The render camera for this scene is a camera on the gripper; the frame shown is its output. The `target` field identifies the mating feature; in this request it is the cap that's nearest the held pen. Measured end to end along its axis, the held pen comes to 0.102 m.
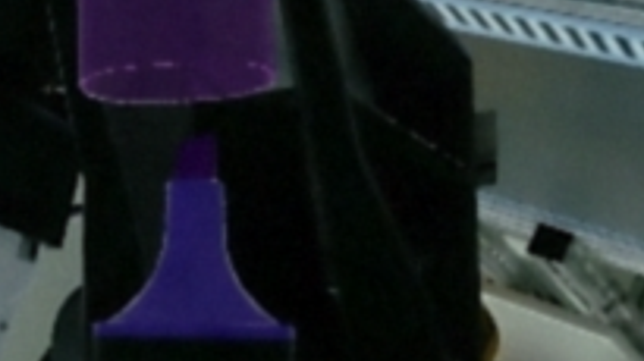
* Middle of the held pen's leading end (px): (197, 133)

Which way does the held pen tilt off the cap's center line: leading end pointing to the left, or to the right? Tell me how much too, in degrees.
3.0 deg right

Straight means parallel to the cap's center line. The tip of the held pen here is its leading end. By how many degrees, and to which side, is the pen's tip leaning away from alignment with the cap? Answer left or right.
3.0 degrees, right
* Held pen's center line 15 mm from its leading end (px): (195, 245)

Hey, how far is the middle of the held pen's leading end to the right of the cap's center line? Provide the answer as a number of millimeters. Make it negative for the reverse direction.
+2

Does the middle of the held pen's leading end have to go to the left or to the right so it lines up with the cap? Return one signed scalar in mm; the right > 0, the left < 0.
-2
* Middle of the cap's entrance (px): (178, 83)

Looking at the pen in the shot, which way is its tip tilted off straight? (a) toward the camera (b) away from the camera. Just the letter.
a
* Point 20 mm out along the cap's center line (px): (183, 229)
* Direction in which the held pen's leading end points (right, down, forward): [0.02, -1.00, -0.07]
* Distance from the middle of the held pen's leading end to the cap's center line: 2 mm
